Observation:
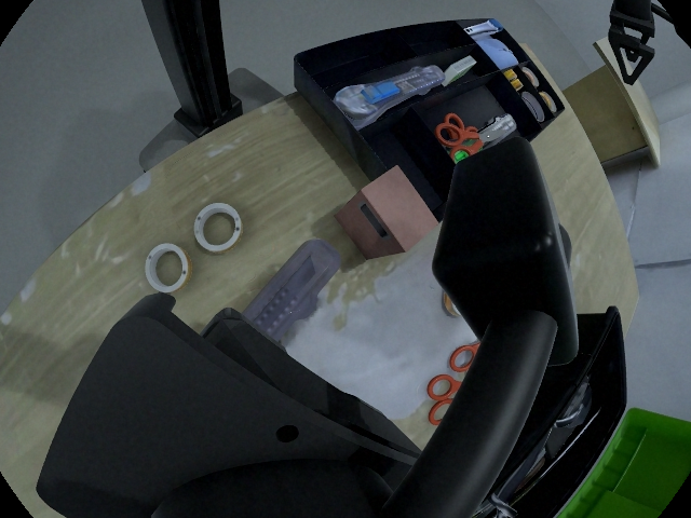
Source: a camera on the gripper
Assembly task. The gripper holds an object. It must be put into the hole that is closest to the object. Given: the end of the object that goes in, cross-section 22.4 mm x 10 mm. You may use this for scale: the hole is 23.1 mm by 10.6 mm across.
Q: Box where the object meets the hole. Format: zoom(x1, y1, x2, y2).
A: zoom(200, 130, 420, 350)
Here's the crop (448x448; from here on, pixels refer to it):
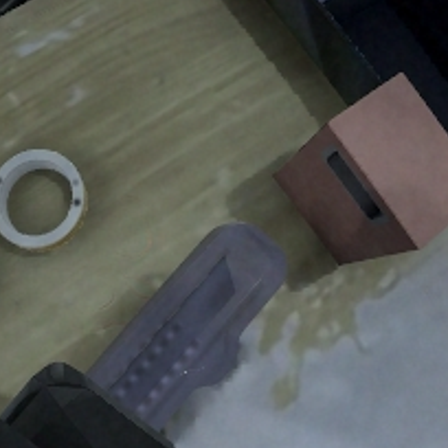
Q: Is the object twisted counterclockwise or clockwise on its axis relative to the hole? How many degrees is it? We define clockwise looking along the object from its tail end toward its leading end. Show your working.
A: Across its leading end, its midline runs from [246, 218] to [281, 256]
Matched to the hole, that would run from [243, 219] to [284, 255]
So it's rolled about 15° clockwise
=> clockwise, 15°
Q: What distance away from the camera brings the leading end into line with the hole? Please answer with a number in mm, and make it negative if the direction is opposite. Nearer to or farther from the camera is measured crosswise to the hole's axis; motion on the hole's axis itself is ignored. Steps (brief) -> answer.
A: Leading end at [264, 237], hole at [353, 186]
Gap along the axis ≈ 32.5 mm
Pushed straight in, it lands at [353, 169]
Its miss has a component of 9.8 px towards the camera
Scale that way ≈ 1.44 px/mm
Offset = 9.8 / 1.44 = 6.8 mm
=> +6.8
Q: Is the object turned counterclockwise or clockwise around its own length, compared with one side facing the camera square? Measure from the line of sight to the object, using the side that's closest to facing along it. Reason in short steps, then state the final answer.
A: Across its leading end, its midline runs from [246, 218] to [281, 256]
Square to the camera, that would run from [243, 219] to [284, 255]
So it's rolled about 20° clockwise
=> clockwise
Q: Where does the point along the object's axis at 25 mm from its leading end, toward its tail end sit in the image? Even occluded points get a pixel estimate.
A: [202, 309]
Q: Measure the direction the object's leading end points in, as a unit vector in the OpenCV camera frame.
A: [0.62, -0.74, 0.25]
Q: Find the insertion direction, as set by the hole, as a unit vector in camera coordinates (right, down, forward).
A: [0.76, -0.60, 0.25]
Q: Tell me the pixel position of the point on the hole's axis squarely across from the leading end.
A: [268, 252]
